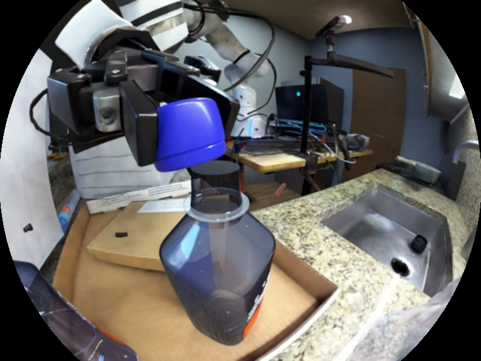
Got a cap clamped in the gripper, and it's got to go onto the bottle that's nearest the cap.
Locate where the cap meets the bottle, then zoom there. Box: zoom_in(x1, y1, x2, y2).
zoom_in(90, 50, 290, 250)
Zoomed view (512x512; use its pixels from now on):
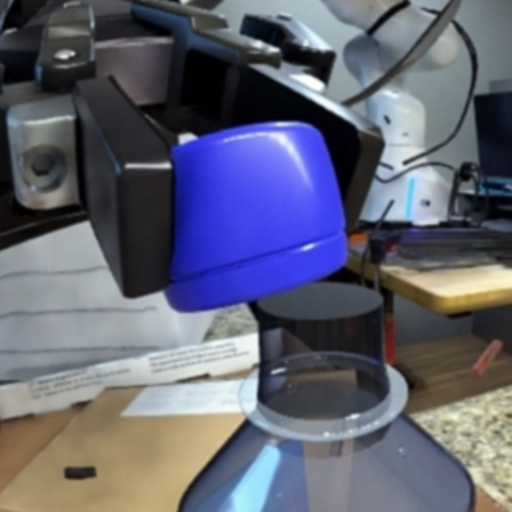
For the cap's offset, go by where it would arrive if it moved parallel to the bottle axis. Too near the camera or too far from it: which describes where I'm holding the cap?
Too near the camera.
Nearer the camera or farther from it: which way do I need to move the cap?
Farther from it.
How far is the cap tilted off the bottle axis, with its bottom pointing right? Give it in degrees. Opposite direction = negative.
12
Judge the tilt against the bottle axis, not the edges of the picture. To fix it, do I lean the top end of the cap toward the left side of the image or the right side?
Right side
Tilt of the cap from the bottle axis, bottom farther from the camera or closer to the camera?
Closer
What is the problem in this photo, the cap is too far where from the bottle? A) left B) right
A
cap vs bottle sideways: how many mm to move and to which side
10.3 mm, right
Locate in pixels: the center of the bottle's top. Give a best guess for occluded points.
(320, 297)
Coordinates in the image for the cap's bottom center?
(258, 282)
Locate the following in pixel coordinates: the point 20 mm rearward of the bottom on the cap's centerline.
(229, 158)
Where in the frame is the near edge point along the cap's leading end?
(248, 303)
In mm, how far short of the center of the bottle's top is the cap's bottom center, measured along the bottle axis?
5.3 mm
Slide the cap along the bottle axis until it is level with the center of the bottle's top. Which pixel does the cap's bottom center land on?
(260, 314)
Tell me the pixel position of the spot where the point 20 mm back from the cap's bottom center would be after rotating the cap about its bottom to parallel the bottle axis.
(254, 153)
